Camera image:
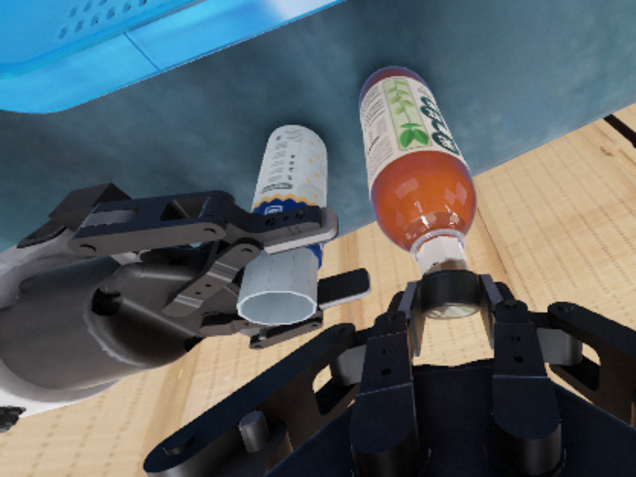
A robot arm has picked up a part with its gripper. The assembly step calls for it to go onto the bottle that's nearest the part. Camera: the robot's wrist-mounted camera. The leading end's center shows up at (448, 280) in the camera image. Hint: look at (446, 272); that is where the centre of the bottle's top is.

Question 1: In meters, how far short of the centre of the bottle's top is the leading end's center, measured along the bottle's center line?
0.0039 m
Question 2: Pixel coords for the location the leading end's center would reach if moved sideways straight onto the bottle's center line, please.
(448, 278)
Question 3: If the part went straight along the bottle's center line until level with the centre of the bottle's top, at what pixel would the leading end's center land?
(446, 274)
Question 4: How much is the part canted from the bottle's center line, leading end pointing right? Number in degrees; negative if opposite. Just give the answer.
10
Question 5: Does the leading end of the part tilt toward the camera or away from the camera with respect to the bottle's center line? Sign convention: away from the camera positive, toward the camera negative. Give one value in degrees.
-9
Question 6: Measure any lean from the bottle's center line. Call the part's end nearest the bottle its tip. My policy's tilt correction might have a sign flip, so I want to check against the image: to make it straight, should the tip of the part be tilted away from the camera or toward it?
The tip should be tilted away from the camera.
